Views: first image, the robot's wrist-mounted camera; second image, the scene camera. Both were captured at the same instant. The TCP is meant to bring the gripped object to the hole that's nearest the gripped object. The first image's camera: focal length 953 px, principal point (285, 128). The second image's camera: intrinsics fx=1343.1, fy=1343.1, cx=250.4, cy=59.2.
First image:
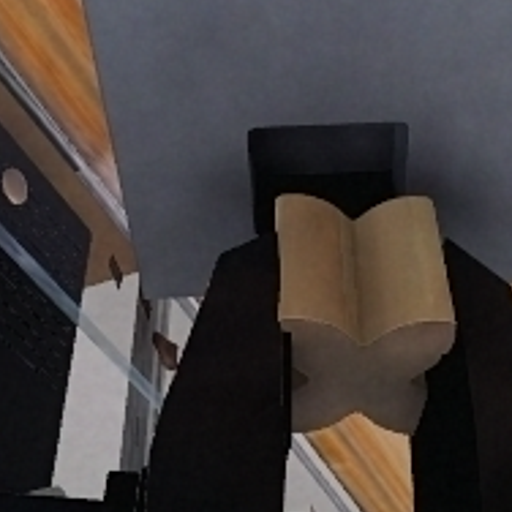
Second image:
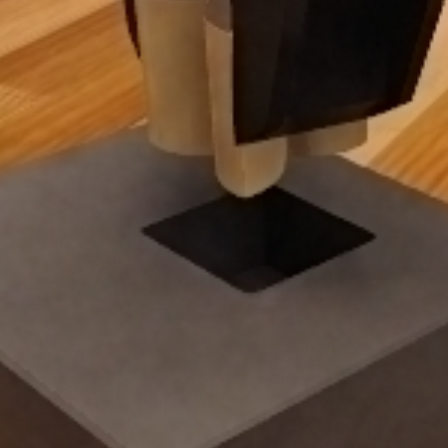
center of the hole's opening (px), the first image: (328, 182)
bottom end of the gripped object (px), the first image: (350, 252)
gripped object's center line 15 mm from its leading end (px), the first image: (355, 323)
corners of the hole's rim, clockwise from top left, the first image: (246, 127), (410, 120), (401, 231), (254, 237)
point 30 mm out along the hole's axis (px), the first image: (340, 330)
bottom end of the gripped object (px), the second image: (257, 141)
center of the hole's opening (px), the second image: (257, 233)
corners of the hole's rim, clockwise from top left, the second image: (135, 229), (264, 180), (381, 237), (249, 296)
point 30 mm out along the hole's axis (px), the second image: (258, 46)
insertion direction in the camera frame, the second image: [0.00, 0.94, 0.35]
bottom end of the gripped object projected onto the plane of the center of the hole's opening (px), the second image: (256, 222)
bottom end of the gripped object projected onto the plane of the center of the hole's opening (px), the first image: (343, 191)
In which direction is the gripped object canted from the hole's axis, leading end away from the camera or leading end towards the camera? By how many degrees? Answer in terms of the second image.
away, 5 degrees
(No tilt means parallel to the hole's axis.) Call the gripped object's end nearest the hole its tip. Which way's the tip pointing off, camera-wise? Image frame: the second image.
Away from the camera.
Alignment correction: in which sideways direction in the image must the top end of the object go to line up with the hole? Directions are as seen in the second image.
Right
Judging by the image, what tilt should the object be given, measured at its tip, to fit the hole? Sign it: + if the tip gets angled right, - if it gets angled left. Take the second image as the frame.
-4°
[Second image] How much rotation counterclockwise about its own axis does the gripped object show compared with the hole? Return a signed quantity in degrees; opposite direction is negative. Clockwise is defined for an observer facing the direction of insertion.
-3
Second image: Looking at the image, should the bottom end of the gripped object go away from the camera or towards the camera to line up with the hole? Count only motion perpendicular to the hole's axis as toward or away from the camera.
towards
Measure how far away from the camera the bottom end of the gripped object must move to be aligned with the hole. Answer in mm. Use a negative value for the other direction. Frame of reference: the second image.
-3.5
